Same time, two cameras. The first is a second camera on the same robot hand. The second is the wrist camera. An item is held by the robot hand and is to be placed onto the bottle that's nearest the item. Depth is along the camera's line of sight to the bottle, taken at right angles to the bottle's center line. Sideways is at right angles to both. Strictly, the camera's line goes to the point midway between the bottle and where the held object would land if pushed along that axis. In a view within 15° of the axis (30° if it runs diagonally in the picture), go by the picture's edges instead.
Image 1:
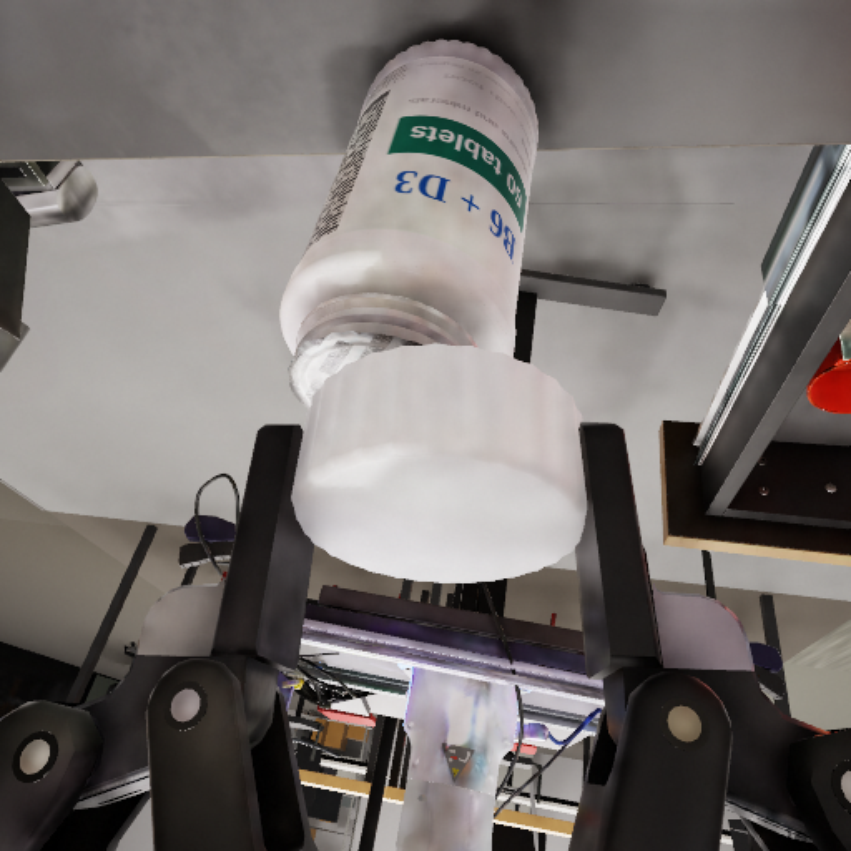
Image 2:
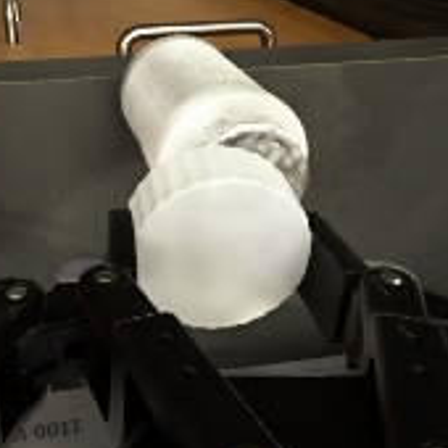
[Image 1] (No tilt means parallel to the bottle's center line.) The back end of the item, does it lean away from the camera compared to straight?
No
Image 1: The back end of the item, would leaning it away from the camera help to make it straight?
Yes
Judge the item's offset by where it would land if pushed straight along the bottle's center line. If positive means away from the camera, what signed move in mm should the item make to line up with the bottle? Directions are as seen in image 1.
+9 mm
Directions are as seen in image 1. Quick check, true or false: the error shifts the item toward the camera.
True
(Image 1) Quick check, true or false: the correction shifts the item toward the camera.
False
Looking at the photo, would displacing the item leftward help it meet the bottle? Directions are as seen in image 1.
Yes
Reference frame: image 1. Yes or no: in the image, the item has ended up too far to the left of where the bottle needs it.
No
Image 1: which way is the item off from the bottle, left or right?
right
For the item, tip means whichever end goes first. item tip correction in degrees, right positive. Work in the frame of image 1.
6
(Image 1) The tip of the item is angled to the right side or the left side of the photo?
It is angled to the left side.
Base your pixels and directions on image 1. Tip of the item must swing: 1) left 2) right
2
